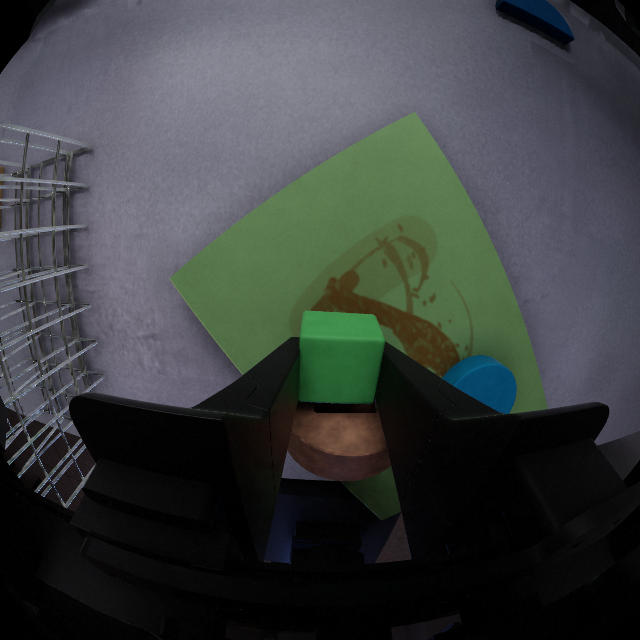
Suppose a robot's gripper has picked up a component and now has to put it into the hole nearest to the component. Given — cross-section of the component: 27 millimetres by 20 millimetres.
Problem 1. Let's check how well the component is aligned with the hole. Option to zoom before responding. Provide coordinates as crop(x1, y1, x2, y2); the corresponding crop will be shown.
crop(240, 280, 410, 450)
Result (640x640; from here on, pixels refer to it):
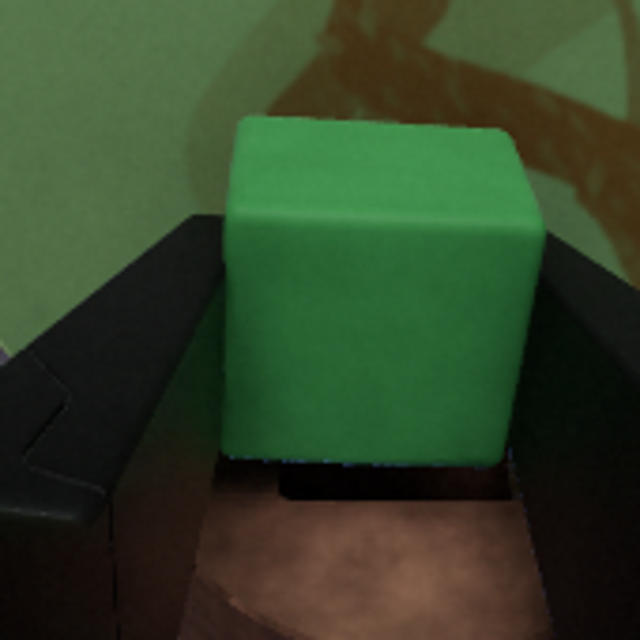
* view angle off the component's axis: 53°
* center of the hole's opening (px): (410, 425)
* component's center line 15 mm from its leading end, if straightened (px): (366, 294)
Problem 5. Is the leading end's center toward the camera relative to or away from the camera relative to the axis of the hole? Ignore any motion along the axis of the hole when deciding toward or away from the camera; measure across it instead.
toward
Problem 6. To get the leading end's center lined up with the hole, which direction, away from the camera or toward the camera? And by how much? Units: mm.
away, 4 mm
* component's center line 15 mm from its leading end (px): (371, 278)
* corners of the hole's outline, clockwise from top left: (282, 354), (524, 357), (551, 500), (277, 500)
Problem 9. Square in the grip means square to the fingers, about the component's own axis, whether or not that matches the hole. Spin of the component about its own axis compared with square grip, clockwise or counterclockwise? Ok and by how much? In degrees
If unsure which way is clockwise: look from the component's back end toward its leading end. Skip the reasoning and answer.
clockwise, 1°
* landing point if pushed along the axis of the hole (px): (354, 444)
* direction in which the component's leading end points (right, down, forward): [-0.06, 0.91, 0.42]
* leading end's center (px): (357, 404)
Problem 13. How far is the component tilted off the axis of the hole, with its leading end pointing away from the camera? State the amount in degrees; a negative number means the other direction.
-10
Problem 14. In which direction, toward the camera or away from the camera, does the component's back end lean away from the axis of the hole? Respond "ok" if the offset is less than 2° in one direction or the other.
away
